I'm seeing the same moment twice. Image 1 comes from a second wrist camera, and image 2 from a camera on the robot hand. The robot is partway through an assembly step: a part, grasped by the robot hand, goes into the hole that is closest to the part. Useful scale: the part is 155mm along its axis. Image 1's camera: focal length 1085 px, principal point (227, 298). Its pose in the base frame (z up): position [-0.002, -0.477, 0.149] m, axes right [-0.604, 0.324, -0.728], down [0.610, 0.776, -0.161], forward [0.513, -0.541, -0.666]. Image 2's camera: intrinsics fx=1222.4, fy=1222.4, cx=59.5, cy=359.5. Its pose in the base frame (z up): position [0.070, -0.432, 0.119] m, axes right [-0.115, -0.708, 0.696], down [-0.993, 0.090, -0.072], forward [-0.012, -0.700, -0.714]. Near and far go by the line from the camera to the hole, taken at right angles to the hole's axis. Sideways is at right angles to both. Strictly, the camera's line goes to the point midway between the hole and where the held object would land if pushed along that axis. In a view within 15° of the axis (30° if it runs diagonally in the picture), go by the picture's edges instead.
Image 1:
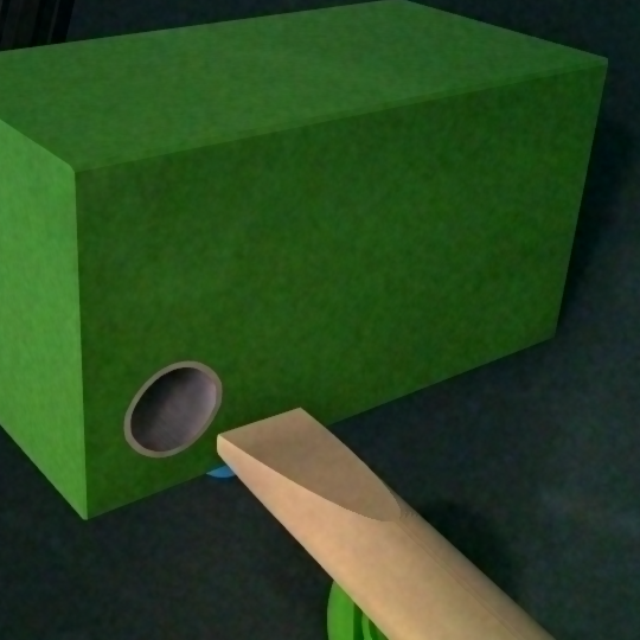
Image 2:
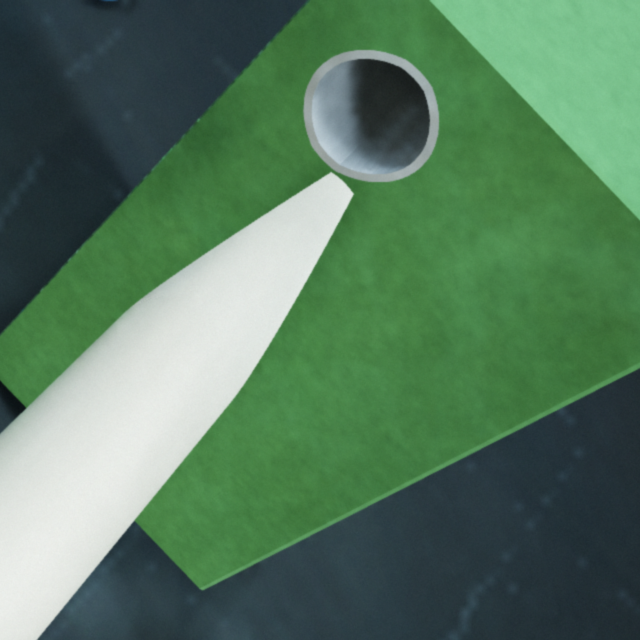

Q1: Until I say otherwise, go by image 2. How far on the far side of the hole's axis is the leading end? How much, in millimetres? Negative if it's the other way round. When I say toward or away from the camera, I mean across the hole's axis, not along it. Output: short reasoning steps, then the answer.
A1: Image 2: leading end at (305, 217), hole at (369, 118)
Image 1: leading end at (257, 428), hole at (174, 409)
Let g be the gap along the axis, d the offset away from image 2's camera, and s the offset to the right in image 2
s ≈ 2.4 mm
In image 2 it looks 11.6 mm out along the axis: 0.57 g + 0.82 d - 0.01 s = 11.6
In image 1 it looks -5.5 mm across the axis (down is positive): -0.82 d - 0.57 s = -5.5
Solving: g = 13.1 mm, d = 5.0 mm
=> 5.0
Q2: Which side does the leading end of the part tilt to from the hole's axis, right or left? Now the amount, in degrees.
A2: 0°
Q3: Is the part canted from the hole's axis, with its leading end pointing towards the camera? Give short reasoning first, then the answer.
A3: If it were straight, the part would be seen about 40° from end-on
It's seen about 34° from end-on
Its back end leans 40 - 34 = 6° towards the camera, so its leading end points away from the camera
=> No
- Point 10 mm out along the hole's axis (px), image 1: (214, 444)
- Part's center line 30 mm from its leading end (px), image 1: (393, 564)
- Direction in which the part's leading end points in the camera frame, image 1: [-0.49, -0.42, 0.76]
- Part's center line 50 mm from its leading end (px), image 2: (51, 494)
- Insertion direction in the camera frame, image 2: [0.57, -0.55, 0.61]
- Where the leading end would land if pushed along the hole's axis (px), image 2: (358, 161)
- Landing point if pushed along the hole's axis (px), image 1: (203, 383)
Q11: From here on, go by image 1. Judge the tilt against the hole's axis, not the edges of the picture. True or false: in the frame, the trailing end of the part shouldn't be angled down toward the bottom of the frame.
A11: True
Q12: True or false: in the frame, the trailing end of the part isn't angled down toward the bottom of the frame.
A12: False
